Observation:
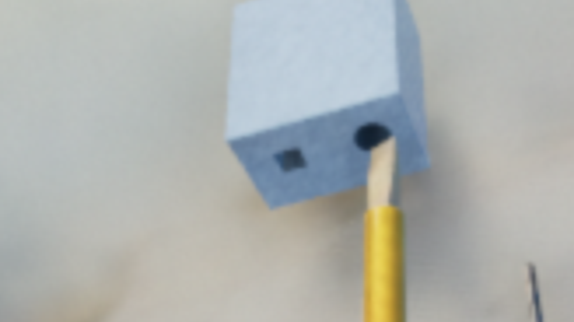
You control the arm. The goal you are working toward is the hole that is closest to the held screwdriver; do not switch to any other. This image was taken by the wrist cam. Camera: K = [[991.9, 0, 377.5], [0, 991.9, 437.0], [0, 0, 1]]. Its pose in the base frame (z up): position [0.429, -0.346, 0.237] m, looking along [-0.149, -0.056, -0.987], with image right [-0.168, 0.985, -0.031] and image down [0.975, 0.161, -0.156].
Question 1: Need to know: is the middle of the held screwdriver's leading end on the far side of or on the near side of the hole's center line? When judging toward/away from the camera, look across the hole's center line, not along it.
Near side
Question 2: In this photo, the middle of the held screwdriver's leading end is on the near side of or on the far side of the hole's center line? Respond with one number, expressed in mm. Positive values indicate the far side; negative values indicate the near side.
-3.2
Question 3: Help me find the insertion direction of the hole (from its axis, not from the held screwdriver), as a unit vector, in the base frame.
[-0.92, -0.19, -0.34]
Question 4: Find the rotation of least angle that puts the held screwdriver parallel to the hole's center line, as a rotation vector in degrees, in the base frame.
[2, -9, 0]
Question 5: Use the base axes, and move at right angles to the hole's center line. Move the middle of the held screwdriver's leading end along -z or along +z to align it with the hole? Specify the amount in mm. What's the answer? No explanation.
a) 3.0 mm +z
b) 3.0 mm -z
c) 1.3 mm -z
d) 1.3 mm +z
b
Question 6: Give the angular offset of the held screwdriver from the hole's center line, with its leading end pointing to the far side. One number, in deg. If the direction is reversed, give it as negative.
-9
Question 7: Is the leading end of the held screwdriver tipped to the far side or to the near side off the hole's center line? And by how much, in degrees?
9 degrees to the near side
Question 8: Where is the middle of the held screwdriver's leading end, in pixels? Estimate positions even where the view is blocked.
(383, 144)
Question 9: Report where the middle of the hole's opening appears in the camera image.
(373, 137)
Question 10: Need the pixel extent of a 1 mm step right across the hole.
5.2
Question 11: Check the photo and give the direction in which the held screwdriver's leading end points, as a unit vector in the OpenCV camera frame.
[-0.03, -0.94, 0.33]
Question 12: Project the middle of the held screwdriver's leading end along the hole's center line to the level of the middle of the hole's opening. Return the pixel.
(382, 124)
